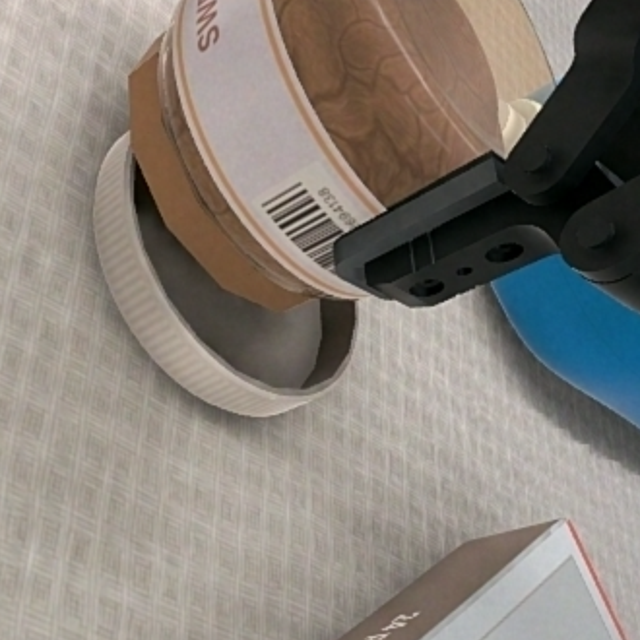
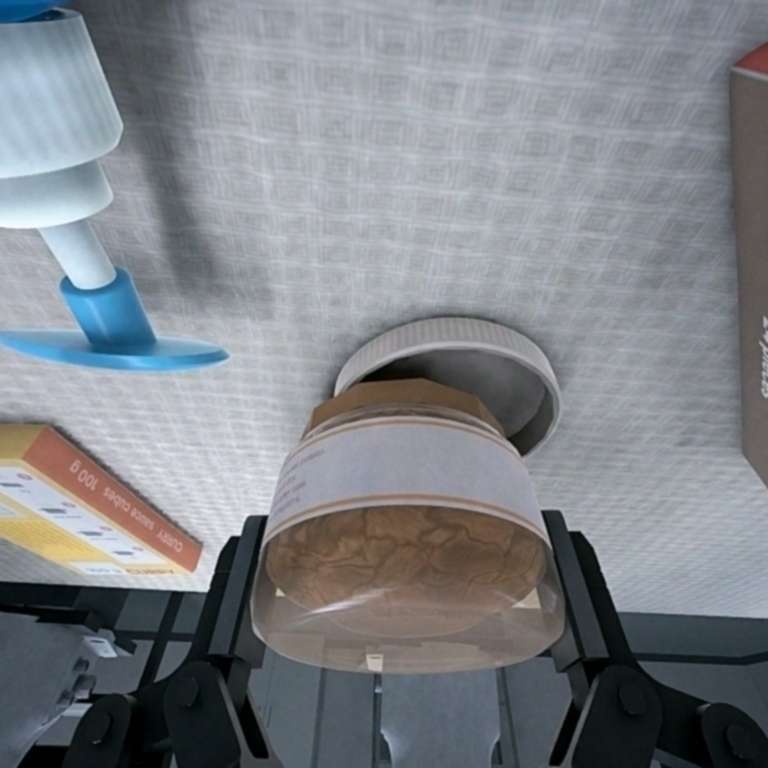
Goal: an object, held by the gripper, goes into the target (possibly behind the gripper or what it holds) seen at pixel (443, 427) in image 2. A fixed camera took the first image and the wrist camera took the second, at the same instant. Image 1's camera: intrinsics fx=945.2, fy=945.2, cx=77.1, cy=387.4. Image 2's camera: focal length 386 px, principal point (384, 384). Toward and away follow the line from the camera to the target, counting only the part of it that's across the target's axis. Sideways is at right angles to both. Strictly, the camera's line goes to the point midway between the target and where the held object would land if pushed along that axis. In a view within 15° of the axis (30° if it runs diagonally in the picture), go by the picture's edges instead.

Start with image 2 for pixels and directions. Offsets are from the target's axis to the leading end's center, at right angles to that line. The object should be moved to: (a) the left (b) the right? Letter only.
b
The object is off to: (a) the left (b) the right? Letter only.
a
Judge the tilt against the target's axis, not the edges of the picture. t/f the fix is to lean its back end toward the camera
false
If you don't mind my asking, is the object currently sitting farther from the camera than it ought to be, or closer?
farther
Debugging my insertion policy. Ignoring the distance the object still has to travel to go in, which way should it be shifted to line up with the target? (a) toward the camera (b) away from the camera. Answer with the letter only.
a
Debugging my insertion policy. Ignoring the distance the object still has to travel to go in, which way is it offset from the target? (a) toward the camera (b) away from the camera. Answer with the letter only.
b
